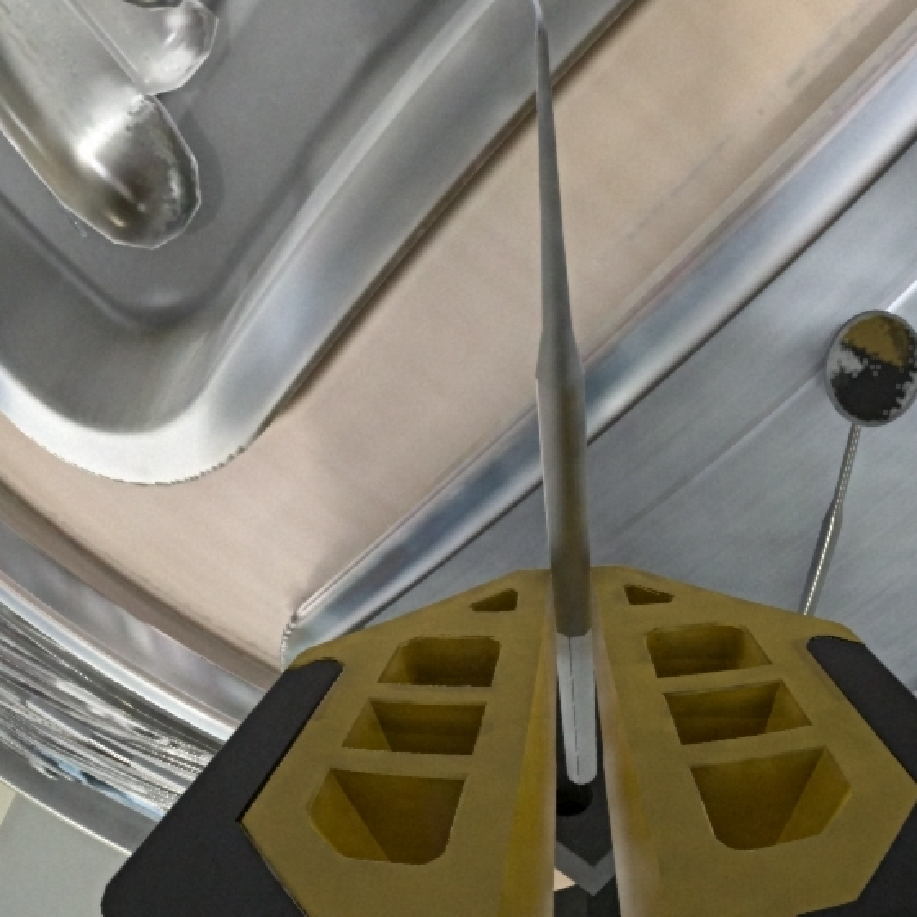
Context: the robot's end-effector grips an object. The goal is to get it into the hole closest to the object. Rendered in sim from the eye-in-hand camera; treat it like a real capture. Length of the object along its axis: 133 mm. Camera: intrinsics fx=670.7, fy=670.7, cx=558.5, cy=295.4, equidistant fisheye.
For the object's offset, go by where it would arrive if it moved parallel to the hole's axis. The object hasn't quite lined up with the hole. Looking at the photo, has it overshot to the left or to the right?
It has overshot to the right.

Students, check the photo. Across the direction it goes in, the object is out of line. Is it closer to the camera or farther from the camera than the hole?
Closer

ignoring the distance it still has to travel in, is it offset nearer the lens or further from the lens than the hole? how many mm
nearer the lens, 1.7 mm

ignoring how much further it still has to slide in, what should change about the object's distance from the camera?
make it farther
